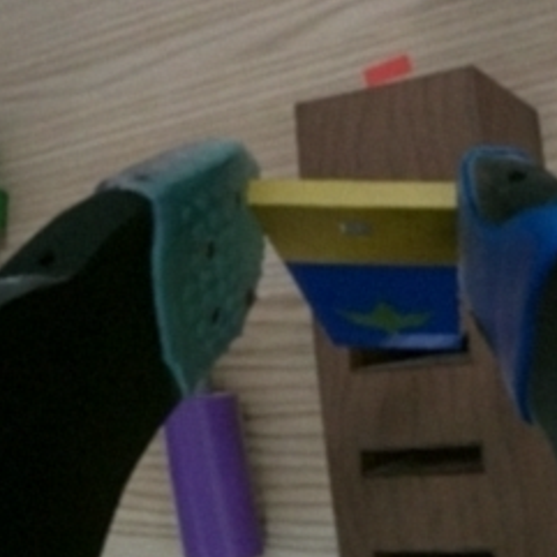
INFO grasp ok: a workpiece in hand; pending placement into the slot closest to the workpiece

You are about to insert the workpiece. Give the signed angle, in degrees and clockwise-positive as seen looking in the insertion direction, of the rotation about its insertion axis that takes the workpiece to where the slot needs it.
-4°
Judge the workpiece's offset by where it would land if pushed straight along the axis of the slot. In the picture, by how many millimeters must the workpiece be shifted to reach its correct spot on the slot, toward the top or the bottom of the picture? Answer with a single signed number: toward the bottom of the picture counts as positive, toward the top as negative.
+3.0 mm
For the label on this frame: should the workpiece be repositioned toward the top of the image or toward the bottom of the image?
Bottom
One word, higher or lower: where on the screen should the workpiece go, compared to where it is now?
lower
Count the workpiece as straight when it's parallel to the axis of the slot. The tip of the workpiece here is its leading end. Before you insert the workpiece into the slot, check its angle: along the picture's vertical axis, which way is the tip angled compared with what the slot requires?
Down
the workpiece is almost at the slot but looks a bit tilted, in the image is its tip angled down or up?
its tip is angled down.
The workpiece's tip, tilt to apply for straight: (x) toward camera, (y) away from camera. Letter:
x
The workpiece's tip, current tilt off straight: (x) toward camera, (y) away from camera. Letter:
y
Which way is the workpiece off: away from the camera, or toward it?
toward
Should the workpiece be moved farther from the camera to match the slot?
Yes
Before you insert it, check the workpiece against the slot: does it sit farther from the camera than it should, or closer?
Closer
